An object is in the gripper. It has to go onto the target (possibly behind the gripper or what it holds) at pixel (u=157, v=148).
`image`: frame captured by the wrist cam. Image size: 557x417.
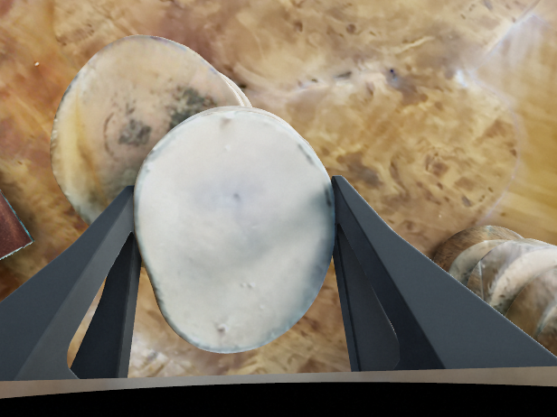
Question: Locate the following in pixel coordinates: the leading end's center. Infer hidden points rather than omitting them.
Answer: (230,215)
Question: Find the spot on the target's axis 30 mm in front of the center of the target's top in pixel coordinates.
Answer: (135,146)
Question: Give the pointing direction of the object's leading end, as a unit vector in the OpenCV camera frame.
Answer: [0.01, -0.12, 0.99]
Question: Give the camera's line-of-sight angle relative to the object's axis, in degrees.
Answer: 12.1
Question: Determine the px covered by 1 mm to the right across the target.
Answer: 2.8
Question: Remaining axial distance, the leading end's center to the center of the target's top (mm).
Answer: Hard to tell when looking along the axis: about 0 to 11 mm. A side view would settle it.
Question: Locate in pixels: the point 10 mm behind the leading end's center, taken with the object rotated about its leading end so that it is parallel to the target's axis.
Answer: (229,220)
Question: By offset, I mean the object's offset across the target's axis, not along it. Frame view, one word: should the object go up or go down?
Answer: up
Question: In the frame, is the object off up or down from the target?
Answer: down
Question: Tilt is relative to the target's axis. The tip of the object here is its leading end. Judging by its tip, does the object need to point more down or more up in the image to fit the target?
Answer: down
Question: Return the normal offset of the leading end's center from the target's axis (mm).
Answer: 35.1
